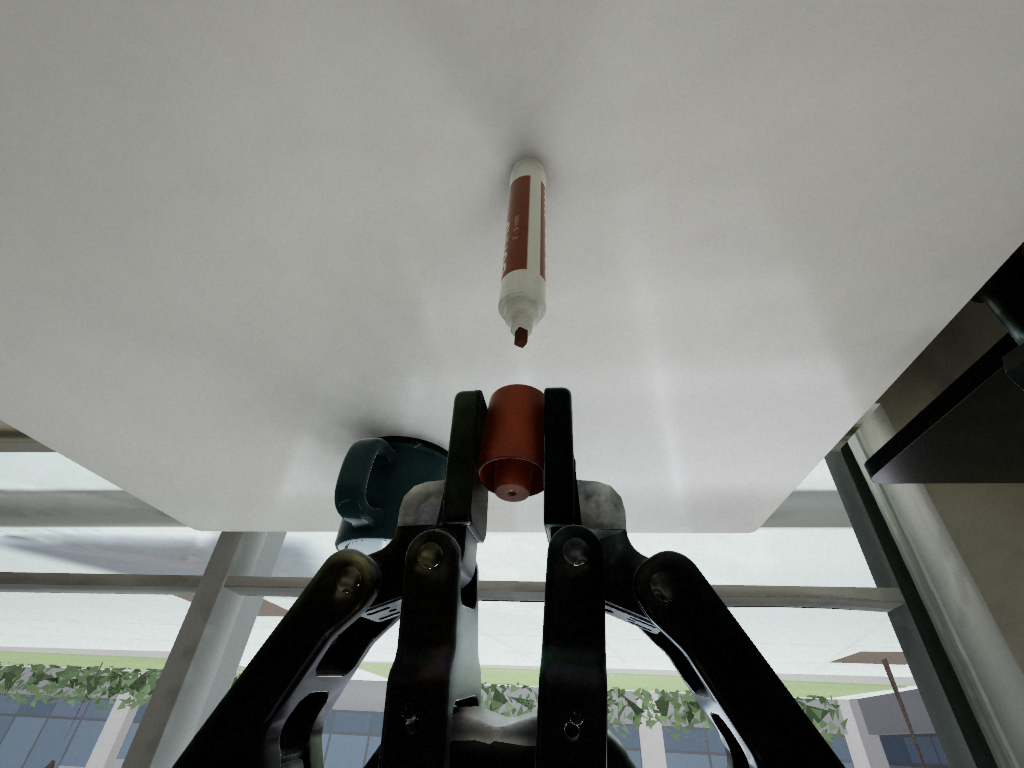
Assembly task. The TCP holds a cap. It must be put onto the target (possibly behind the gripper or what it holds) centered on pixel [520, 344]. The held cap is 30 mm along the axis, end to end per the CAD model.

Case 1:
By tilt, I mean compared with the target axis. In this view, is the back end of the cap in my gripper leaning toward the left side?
Yes
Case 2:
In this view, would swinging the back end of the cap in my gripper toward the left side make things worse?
Yes
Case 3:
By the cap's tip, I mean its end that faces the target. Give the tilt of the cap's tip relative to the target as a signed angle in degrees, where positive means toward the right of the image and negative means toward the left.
+2.0°
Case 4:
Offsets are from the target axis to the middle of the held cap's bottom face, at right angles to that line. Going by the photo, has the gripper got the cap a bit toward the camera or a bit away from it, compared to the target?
A bit toward the camera, 5 mm.
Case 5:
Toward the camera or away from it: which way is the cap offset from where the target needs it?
Toward
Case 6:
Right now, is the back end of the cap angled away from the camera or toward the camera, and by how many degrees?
Toward the camera, 6.9 degrees
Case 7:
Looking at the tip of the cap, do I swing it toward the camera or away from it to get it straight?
Toward
